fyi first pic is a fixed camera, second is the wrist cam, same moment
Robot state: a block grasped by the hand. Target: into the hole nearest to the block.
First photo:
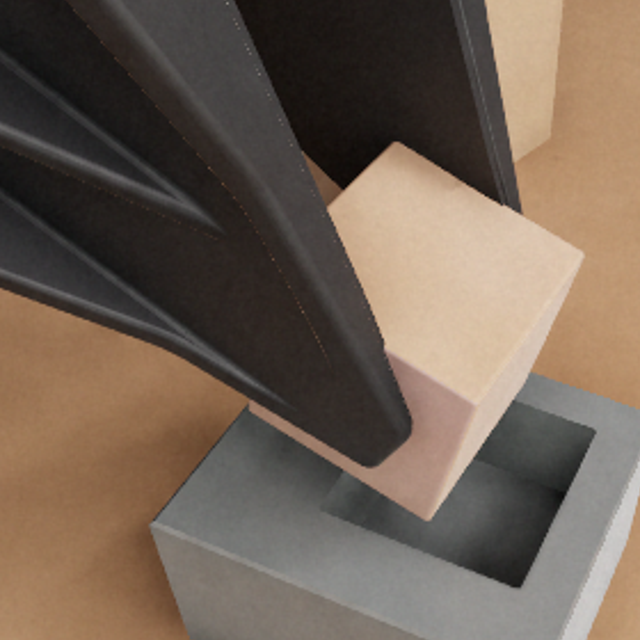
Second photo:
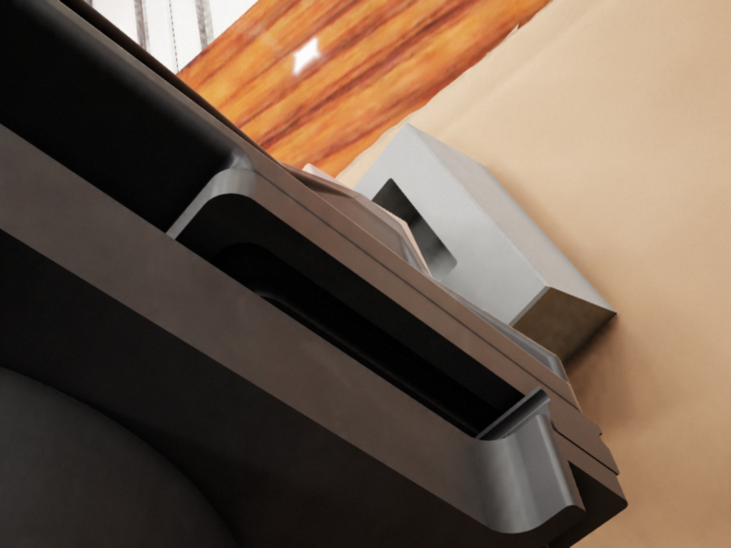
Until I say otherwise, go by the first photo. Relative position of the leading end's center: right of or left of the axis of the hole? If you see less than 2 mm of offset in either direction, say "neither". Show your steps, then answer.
Leading end at (393, 395), hole at (463, 468)
Gap along the axis ≈ 6.4 mm
Pushed straight in, it lands at (394, 425)
Its miss has a component of 68.9 px left
Scale that way ≈ 6.98 px/mm
Offset = 68.9 / 6.98 = 9.9 mm
=> left
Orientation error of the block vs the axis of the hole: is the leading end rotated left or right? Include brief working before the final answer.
Leading end at (393, 395)
20 mm back along its center line: (419, 308)
If it were straight, that would be at (389, 289)
The difference has a component of 30.8 px right
At about 7.97 px/mm, that's 30.8 / 7.97 = 3.9 mm
Its back end leans asin(3.9 / 20) = 11° that way, so its leading end points left
=> left
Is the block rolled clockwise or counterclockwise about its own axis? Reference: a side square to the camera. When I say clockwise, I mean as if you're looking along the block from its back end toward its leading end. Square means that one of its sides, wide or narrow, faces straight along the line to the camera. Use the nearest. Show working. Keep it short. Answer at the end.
Across its leading end, its midline runs from (307, 343) to (479, 448)
Square to the camera, that would run from (293, 365) to (490, 424)
So it's rolled about 18° clockwise
=> clockwise
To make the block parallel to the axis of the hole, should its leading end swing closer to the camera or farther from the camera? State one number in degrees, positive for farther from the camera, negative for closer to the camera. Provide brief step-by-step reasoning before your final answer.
Leading end at (393, 395)
20 mm back along its center line: (419, 308)
If it were straight, that would be at (389, 289)
The difference has a component of 15.2 px closer to the camera
At about 5.38 px/mm, that's 15.2 / 5.38 = 2.8 mm
Its back end leans asin(2.8 / 20) = 8° that way, so its leading end points farther from the camera
=> -8
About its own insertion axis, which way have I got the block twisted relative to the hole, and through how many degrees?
Clockwise, through 4 degrees.
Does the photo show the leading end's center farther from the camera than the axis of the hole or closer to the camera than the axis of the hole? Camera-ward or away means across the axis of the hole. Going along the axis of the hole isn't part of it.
farther
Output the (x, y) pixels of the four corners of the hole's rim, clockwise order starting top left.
(416, 365), (597, 429), (519, 590), (316, 510)
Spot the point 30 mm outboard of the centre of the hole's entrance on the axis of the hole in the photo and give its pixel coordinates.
(469, 313)
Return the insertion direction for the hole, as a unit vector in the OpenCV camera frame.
[-0.06, 0.66, 0.75]
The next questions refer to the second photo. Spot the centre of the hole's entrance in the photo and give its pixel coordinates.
(380, 266)
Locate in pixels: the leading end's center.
(380, 309)
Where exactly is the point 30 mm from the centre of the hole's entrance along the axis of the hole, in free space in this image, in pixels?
(285, 235)
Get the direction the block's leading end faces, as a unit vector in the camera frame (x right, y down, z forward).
[0.71, 0.38, 0.59]
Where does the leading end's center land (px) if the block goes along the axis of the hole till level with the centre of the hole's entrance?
(399, 314)
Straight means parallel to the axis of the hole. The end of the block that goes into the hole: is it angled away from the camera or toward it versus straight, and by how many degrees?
Toward the camera, 10°
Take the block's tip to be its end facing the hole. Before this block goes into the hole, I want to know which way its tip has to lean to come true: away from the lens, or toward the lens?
Away from the lens
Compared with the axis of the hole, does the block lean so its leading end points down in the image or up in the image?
down
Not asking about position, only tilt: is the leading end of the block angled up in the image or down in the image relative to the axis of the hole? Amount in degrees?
down, 9°
